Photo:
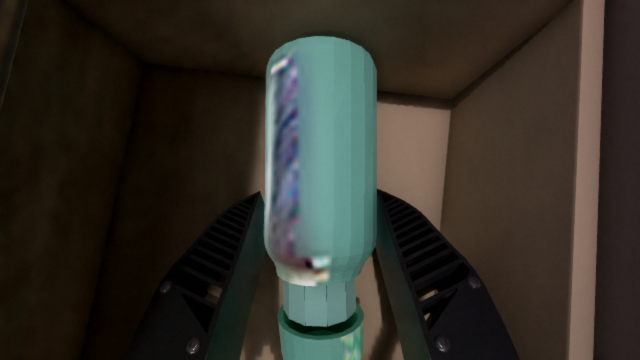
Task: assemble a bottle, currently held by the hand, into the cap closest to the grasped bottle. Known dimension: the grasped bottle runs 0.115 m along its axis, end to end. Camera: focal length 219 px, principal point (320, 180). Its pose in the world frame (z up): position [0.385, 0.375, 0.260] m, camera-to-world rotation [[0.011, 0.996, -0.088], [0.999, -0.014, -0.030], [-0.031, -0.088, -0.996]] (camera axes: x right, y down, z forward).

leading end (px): (320, 304)
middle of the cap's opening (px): (320, 311)
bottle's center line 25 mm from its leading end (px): (318, 251)
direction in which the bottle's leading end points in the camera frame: [0.02, 1.00, -0.05]
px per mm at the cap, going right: 2.1
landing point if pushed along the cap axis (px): (320, 311)
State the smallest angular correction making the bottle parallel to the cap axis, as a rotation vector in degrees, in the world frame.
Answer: [0, -1, -1]
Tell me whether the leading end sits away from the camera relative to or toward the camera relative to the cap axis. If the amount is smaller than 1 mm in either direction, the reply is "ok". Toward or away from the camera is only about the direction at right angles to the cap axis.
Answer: ok
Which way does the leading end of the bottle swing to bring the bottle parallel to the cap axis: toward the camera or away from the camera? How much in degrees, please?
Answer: 1° toward
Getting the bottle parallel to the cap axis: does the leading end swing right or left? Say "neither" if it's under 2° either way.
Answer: neither
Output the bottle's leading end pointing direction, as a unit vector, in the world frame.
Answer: [1.00, 0.01, -0.04]
